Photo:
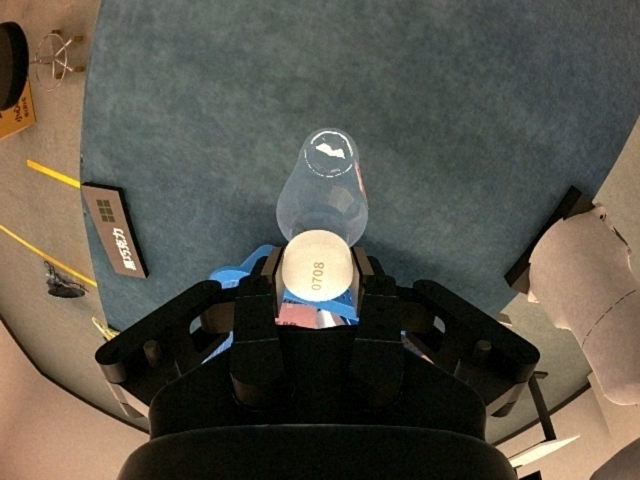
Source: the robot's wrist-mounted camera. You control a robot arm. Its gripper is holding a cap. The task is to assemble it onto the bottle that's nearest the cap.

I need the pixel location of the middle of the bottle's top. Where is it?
(318, 246)
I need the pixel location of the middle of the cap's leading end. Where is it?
(317, 257)
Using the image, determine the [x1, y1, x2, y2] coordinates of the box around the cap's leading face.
[284, 228, 350, 282]
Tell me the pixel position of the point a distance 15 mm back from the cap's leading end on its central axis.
(317, 274)
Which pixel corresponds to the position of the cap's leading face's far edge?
(314, 282)
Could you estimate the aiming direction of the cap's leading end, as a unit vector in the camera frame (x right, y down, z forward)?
[-0.01, -0.53, 0.85]
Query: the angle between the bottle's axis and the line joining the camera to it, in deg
36 degrees
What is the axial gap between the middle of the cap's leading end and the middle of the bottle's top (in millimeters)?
4 mm
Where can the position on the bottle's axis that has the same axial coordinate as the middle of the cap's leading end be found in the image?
(317, 250)
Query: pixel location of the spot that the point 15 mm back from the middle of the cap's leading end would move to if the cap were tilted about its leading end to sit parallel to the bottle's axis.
(315, 275)
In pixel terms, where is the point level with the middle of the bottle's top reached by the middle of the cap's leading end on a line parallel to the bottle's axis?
(318, 252)
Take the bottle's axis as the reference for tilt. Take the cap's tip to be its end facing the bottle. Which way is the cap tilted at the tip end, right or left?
Left
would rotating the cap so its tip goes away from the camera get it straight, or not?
no
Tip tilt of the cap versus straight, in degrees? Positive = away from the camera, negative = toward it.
+3°
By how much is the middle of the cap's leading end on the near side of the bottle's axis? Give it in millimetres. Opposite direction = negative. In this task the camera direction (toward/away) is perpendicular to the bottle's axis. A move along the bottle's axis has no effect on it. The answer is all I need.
-5
